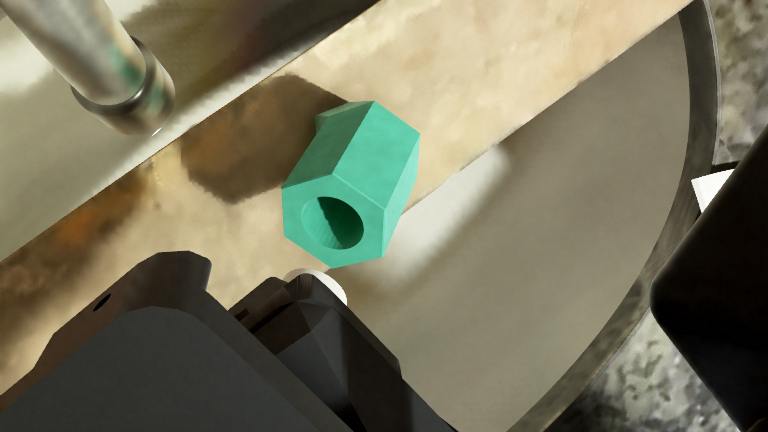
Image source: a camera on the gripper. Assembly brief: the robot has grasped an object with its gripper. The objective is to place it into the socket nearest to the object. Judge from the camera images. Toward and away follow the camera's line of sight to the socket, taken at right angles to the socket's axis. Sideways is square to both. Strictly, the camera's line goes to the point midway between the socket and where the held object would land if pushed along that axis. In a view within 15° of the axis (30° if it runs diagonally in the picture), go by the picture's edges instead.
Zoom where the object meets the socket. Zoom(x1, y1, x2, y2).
zoom(280, 140, 510, 370)
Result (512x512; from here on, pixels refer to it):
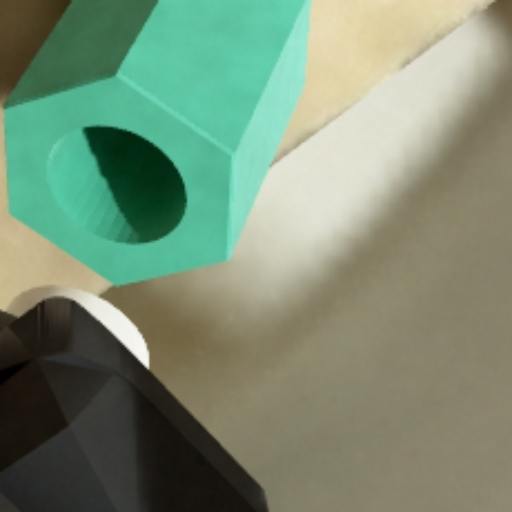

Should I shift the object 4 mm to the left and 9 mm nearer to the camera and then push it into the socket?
No. That move goes the wrong way. Move the object 4 mm to the left and 9 mm further from the camera. Then slide it straight in.
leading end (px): [75, 344]
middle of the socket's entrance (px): [116, 186]
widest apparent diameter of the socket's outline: 148 px
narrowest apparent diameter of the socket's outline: 108 px
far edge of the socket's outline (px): [92, 233]
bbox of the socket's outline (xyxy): [46, 125, 186, 243]
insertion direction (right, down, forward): [0.27, -0.59, 0.76]
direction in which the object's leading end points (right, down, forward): [0.28, -0.60, 0.75]

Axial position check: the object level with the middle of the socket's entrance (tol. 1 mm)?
no
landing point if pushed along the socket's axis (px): [171, 155]
